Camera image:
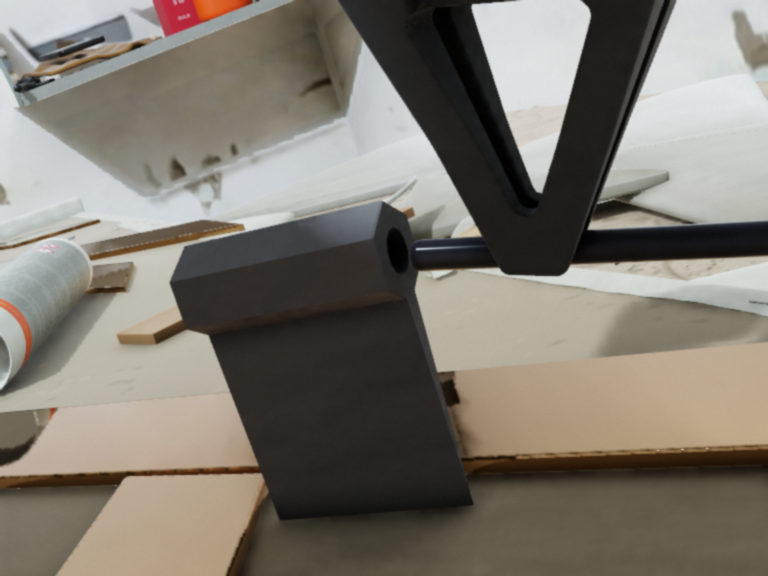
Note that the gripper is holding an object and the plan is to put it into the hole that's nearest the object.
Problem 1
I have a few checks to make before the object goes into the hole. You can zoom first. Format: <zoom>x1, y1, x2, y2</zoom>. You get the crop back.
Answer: <zoom>370, 180, 510, 320</zoom>
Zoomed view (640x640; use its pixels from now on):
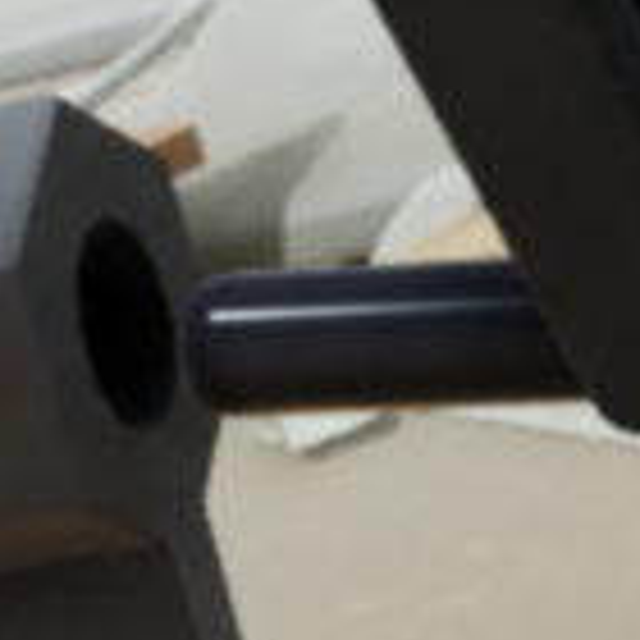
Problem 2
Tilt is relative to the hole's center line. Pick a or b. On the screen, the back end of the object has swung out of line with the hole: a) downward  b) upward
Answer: a
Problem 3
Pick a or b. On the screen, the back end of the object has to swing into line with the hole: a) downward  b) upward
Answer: b
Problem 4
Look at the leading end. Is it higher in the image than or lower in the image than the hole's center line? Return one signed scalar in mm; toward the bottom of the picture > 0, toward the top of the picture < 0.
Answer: 2
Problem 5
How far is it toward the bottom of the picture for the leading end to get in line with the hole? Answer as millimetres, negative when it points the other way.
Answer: -2
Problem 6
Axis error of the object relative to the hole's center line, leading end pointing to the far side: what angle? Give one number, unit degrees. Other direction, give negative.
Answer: -1
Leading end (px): [198, 347]
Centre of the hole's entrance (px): [127, 325]
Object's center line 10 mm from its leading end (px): [381, 338]
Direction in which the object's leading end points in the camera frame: [-0.91, 0.03, 0.41]
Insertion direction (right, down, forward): [-0.89, 0.17, 0.43]
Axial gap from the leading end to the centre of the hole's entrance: 4 mm
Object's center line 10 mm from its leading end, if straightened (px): [376, 311]
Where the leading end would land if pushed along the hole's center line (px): [134, 360]
